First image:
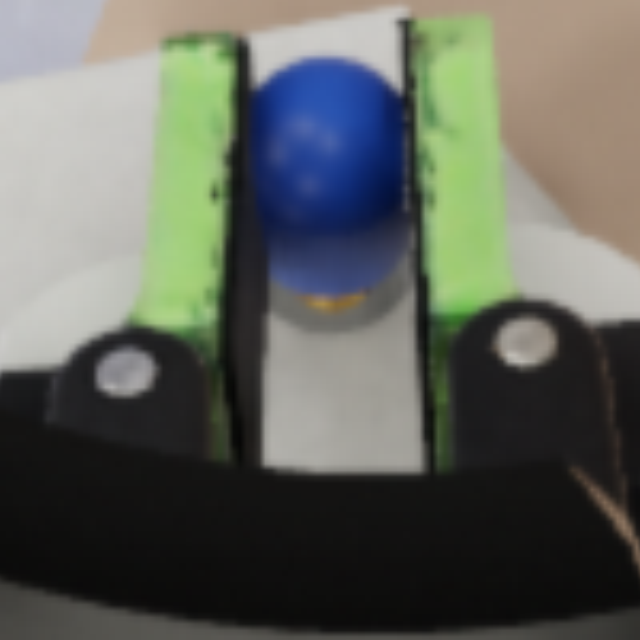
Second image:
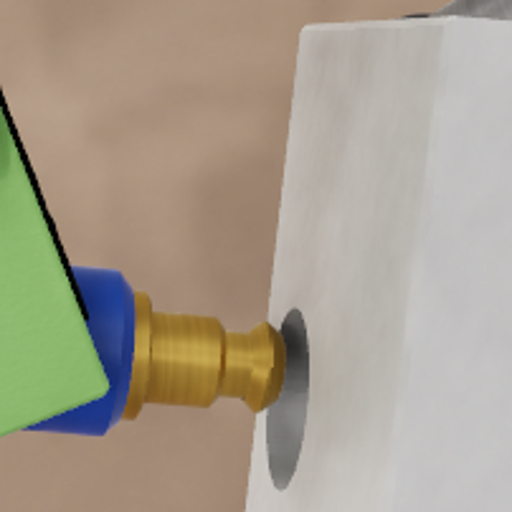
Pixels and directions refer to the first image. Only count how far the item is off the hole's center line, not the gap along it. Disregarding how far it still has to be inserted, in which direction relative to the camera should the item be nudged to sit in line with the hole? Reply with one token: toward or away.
away
